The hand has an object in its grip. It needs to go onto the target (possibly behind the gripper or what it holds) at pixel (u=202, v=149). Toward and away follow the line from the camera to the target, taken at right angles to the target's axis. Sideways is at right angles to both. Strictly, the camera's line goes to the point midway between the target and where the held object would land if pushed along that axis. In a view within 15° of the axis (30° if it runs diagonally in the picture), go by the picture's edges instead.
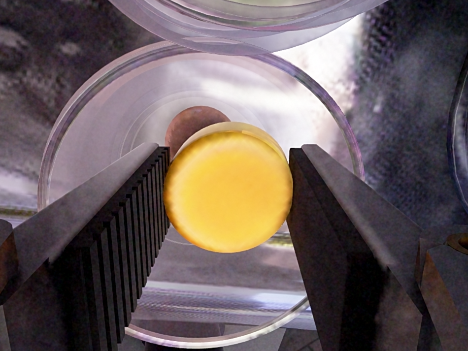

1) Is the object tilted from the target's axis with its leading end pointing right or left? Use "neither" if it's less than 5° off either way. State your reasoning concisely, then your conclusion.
Leading end at [229, 179]
10 mm back along its center line: [228, 191]
If it were straight, that would be at [234, 191]
The difference has a component of 5.5 px left
At about 4.03 px/mm, that's 5.5 / 4.03 = 1.4 mm
Its back end leans asin(1.4 / 10) = 8° that way, so its leading end points right
Final answer: Right

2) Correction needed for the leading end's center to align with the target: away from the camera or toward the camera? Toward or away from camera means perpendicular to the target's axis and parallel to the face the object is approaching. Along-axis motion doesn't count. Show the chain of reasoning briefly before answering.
Leading end at [229, 179], target at [202, 149]
Gap along the axis ≈ 23.0 mm
Pushed straight on, it lands at [219, 157]
Its miss has a component of 13.9 px away from the camera
Scale that way ≈ 3.04 px/mm
Offset = 13.9 / 3.04 = 4.6 mm
Final answer: Toward

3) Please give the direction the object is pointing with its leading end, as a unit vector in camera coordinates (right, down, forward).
[0.01, -0.34, 0.94]

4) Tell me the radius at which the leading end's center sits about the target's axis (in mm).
6.0
